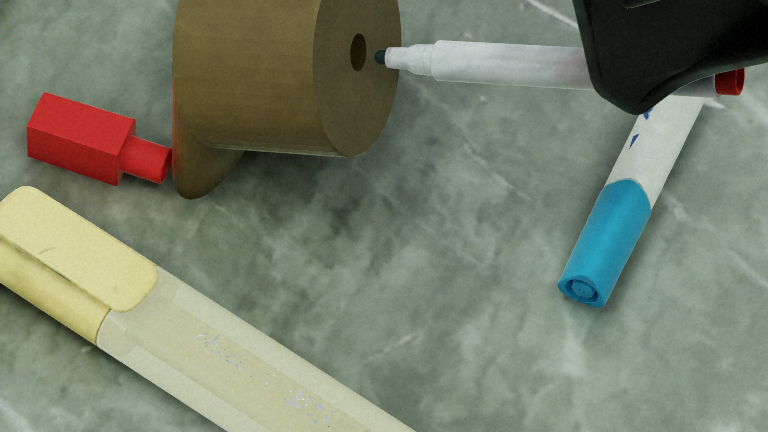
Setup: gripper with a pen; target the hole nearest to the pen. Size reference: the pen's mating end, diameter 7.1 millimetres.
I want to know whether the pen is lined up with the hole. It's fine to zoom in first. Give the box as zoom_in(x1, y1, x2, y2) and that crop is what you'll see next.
zoom_in(290, 0, 470, 180)
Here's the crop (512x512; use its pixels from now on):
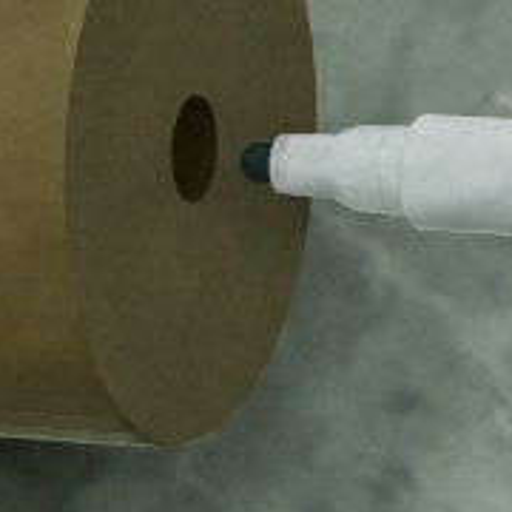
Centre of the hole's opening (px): [194, 149]
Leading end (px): [240, 161]
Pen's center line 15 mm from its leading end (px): [412, 171]
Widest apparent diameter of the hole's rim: 108 px
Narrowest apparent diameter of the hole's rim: 46 px
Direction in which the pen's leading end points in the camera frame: [-0.92, -0.07, 0.39]
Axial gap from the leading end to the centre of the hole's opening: 5.9 mm
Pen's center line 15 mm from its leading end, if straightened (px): [410, 170]
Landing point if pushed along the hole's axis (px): [174, 157]

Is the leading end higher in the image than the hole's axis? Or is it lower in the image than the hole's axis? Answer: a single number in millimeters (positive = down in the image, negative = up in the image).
0.8

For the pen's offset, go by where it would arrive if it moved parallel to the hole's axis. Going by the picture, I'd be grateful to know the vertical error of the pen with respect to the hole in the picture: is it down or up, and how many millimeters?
Down, 0.8 mm

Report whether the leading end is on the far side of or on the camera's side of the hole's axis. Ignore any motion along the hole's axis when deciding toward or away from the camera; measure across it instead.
Camera's side

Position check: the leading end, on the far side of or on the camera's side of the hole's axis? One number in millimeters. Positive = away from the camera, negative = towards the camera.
-3.7
